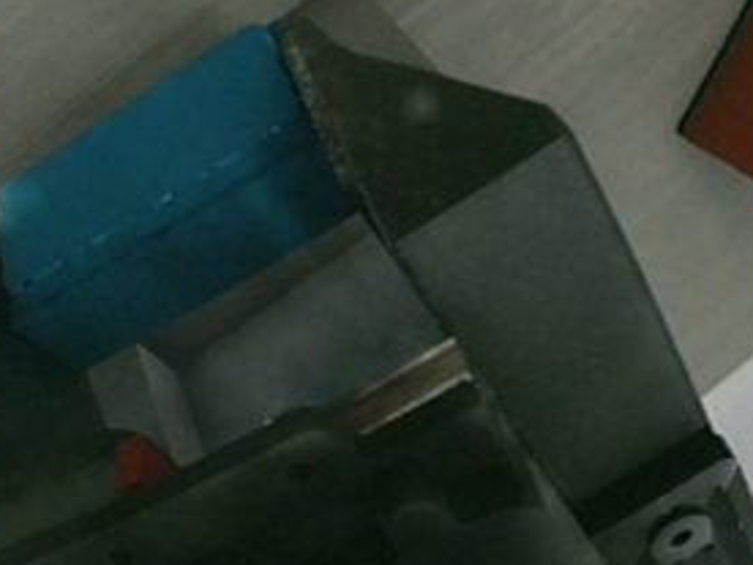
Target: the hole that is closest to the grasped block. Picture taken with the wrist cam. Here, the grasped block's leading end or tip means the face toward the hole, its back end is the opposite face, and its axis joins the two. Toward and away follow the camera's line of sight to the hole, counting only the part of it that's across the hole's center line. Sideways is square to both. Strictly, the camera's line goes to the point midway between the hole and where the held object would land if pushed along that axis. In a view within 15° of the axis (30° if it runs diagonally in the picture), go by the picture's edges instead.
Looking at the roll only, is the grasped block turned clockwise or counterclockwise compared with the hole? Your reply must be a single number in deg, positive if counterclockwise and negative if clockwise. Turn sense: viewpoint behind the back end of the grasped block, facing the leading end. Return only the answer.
-6
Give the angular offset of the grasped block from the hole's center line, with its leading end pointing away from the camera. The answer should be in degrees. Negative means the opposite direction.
+4
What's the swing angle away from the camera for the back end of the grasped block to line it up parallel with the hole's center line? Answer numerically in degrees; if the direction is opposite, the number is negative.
+4
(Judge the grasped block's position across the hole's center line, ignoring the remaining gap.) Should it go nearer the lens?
Yes
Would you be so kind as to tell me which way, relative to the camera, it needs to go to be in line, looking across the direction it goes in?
Toward the camera
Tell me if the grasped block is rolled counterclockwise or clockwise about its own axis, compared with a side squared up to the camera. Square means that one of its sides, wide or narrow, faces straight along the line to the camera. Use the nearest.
clockwise
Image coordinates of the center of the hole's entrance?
(296, 309)
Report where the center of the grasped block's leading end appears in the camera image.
(206, 226)
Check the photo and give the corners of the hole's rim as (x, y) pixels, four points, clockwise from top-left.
(135, 342), (403, 148), (490, 264), (178, 477)
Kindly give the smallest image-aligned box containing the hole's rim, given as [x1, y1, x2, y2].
[135, 148, 490, 477]
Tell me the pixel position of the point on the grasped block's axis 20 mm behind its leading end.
(145, 167)
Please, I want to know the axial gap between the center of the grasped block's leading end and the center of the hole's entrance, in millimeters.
19 mm
